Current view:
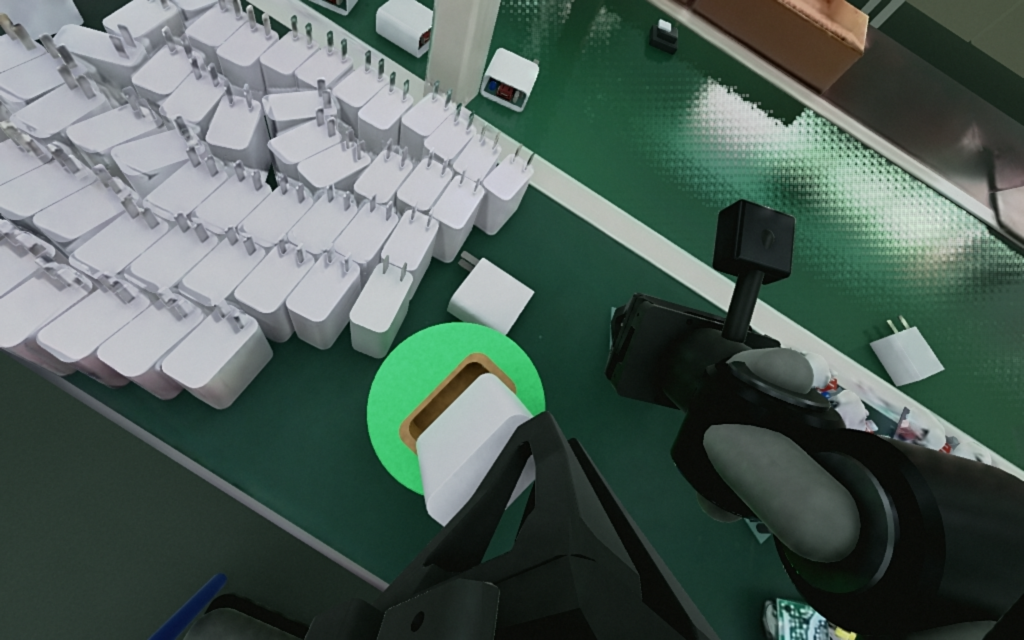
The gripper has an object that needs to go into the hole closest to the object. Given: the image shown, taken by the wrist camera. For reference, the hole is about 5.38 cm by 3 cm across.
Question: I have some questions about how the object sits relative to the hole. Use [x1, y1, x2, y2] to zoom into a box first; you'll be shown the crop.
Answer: [350, 320, 540, 510]
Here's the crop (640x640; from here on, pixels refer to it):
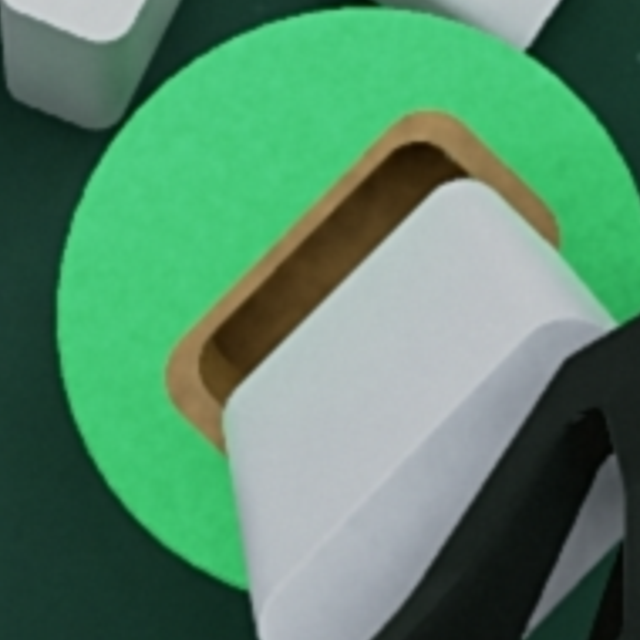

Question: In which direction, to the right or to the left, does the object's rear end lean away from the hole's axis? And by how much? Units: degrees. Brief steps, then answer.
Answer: Leading end at [400, 349]
30 mm back along its center line: [444, 445]
If it were straight, that would be at [415, 396]
The difference has a component of 29.6 px to the right
At about 8.1 px/mm, that's 29.6 / 8.1 = 3.7 mm
Its rear end leans asin(3.7 / 30) = 7° that way, so its leading end points to the left
Answer: Right, 7°

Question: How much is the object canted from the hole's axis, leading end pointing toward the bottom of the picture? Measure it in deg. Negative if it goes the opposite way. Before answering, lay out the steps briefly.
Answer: Leading end at [400, 349]
30 mm back along its center line: [444, 445]
If it were straight, that would be at [415, 396]
The difference has a component of 52.2 px toward the bottom of the picture
At about 8.17 px/mm, that's 52.2 / 8.17 = 6.4 mm
Its rear end leans asin(6.4 / 30) = 12° that way, so its leading end points toward the top of the picture
Answer: -12

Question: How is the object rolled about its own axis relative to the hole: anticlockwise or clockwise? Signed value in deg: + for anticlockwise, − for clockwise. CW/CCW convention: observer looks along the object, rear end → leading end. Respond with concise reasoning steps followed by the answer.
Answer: Across its leading end, its midline runs from [272, 478] to [526, 221]
Matched to the hole, that would run from [271, 477] to [526, 222]
So it's rolled about 0°
Answer: 0

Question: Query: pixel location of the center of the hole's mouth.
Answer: [367, 306]

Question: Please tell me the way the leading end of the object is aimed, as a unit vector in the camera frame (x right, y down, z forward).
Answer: [-0.27, -0.18, 0.94]

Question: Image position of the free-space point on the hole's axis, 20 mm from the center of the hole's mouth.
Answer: [372, 329]

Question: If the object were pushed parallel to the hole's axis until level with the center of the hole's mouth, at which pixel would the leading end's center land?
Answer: [388, 312]
